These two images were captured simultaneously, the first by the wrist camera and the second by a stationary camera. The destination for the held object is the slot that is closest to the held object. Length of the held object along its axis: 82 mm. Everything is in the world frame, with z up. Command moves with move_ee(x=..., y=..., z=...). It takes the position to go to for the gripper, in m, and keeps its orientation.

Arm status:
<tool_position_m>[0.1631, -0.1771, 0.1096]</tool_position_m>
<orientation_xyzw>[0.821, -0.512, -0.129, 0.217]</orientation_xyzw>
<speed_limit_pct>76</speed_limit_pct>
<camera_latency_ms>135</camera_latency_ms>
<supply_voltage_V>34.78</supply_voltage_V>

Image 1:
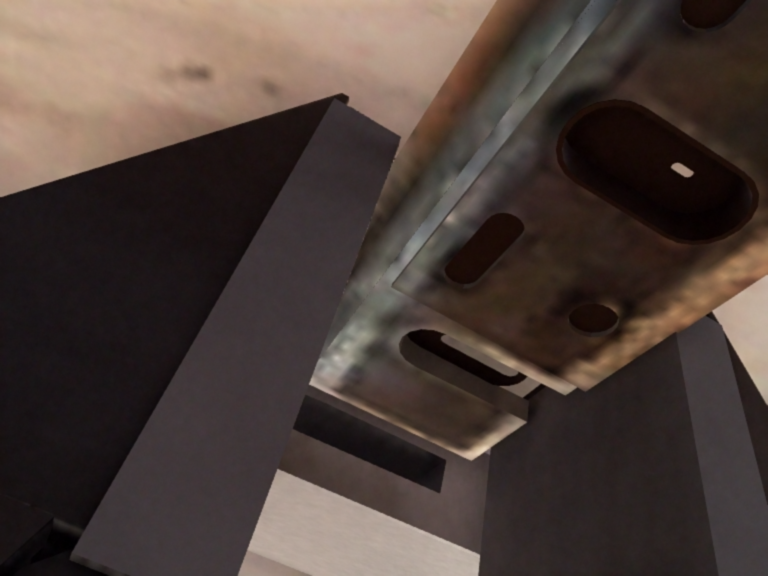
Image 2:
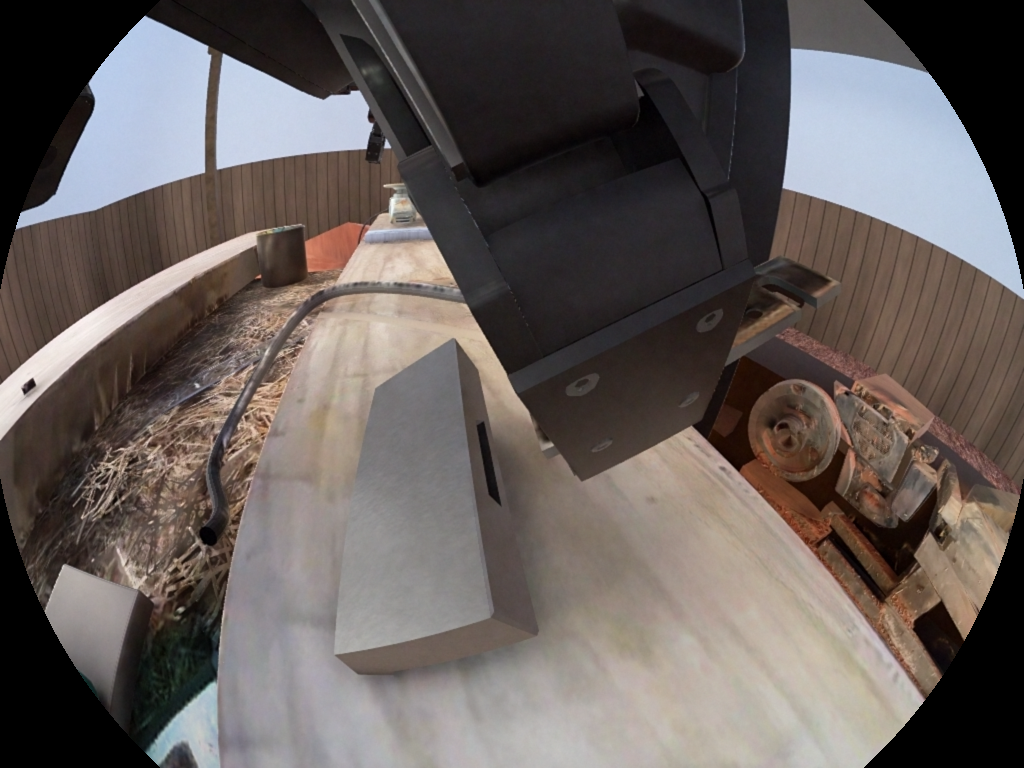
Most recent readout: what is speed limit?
76%
